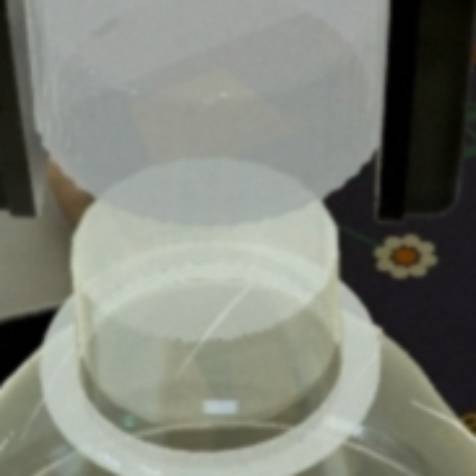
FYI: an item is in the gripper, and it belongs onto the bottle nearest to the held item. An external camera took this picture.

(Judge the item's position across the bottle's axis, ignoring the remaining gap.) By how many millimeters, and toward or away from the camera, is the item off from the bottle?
4.9 mm toward the camera.
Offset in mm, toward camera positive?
4.9 mm
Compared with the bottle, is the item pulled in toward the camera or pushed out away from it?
Pulled in
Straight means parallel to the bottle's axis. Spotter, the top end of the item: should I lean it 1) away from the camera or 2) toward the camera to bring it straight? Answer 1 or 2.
1
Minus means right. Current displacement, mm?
-1.2 mm
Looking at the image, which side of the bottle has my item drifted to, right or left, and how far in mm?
Right, 1.2 mm
